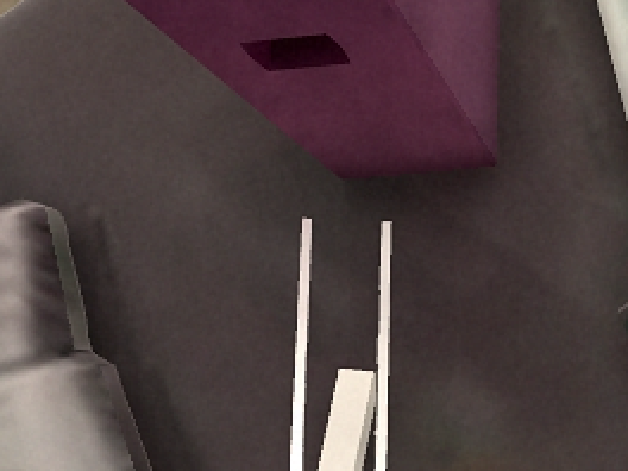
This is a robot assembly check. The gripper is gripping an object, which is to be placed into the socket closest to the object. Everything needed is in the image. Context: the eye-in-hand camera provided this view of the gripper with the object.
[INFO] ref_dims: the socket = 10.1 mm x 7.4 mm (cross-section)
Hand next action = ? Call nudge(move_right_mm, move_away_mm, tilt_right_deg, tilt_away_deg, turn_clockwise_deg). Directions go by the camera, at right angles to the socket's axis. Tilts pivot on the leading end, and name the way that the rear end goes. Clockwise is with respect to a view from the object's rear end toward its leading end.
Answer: nudge(-5.8, -0.2, 0, 14, -20)
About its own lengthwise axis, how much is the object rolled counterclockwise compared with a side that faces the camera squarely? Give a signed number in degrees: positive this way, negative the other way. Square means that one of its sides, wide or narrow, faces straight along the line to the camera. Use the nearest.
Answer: 0
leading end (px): (346, 222)
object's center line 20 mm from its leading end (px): (340, 413)
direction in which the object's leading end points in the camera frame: [0.01, -0.92, 0.38]
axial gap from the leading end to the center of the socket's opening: 17.6 mm
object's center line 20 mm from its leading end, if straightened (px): (339, 421)
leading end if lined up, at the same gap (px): (289, 219)
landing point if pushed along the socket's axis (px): (352, 57)
